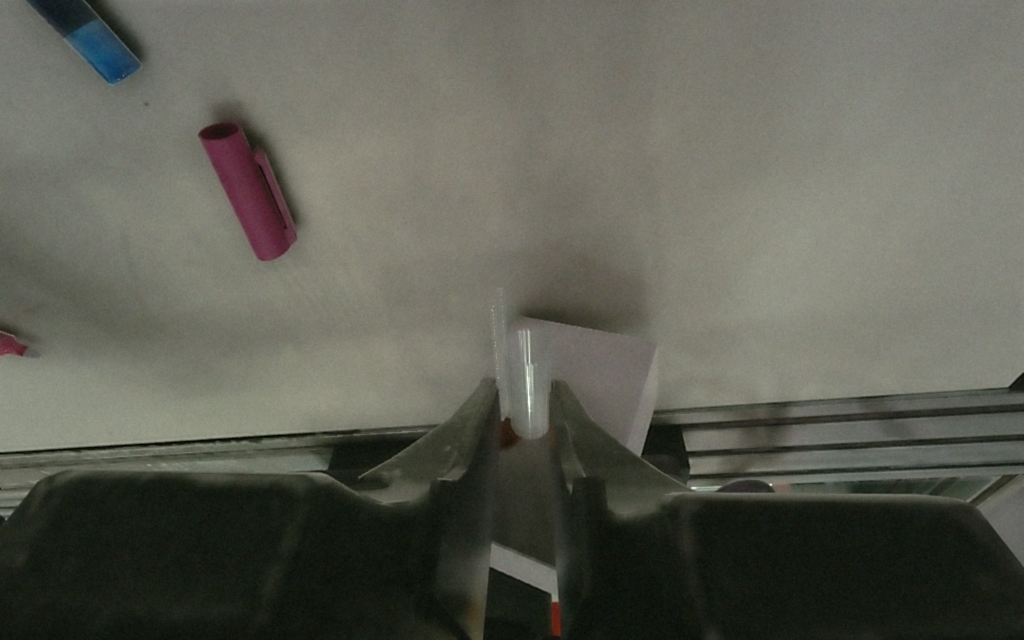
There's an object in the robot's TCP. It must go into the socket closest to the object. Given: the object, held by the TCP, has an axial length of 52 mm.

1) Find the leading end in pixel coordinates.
[525, 420]
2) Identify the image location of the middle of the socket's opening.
[496, 428]
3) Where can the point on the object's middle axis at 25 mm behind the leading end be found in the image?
[523, 370]
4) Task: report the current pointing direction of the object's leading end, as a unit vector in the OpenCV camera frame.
[0.04, 0.68, 0.73]
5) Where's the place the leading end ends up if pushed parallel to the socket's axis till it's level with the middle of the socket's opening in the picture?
[531, 435]
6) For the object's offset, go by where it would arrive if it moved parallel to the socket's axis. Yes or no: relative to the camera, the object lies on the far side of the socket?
No
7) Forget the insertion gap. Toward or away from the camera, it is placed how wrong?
Too much toward the camera
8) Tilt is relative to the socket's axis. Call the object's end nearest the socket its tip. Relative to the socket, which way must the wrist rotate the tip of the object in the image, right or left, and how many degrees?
Right, 9 degrees
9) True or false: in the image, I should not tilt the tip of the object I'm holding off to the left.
True
